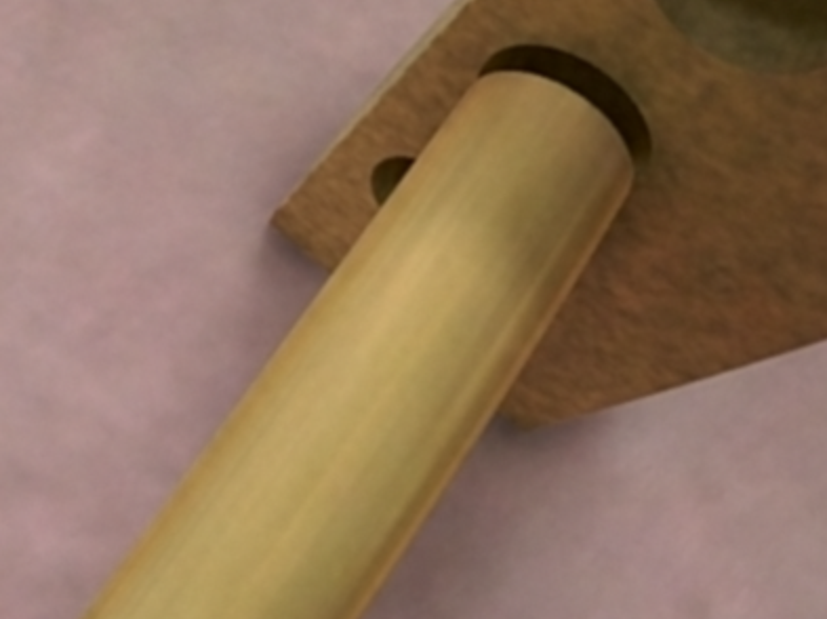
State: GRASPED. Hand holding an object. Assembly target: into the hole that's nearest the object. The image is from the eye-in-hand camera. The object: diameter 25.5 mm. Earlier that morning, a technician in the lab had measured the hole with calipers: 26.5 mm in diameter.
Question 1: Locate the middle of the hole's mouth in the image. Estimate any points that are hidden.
(562,121)

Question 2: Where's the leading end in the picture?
(551,136)

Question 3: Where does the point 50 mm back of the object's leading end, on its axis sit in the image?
(345,442)

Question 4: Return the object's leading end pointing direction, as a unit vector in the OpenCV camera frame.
[0.55, -0.74, 0.38]

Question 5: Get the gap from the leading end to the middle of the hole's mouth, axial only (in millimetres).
3.2 mm

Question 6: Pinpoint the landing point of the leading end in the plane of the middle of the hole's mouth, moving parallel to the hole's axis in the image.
(561,121)

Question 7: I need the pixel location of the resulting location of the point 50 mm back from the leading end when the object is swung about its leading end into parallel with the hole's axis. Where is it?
(350,433)

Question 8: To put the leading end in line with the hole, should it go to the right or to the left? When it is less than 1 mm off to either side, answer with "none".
none

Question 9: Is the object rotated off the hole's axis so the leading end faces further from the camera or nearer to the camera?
nearer

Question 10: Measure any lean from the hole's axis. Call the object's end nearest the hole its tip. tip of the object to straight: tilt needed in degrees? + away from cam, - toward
+5°
